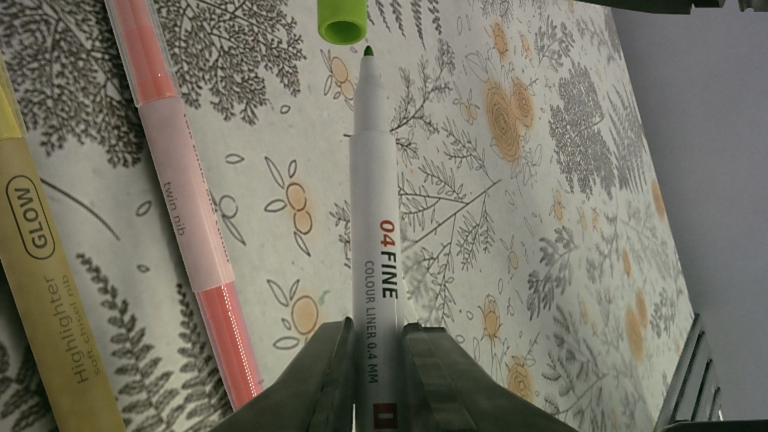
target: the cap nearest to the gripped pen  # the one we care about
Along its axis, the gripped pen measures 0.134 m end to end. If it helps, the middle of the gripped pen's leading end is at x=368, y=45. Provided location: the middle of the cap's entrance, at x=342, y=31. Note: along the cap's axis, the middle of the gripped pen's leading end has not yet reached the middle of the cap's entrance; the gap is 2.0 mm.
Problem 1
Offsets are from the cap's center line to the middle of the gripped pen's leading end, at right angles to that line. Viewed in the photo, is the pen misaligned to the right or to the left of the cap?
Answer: Right
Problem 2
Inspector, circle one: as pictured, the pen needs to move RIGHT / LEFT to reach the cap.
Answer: Left
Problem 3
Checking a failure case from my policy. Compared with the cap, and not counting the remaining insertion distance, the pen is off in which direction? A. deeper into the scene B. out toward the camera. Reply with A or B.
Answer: A
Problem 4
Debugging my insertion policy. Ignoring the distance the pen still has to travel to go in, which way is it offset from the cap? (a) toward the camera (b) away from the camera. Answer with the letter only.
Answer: b
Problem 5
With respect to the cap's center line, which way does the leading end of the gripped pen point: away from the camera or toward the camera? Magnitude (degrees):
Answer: 0 degrees
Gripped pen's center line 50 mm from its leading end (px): x=375, y=257
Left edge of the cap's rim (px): x=323, y=32
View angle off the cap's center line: 57 degrees
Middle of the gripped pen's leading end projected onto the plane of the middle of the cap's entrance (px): x=368, y=37
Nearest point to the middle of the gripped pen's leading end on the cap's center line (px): x=342, y=39
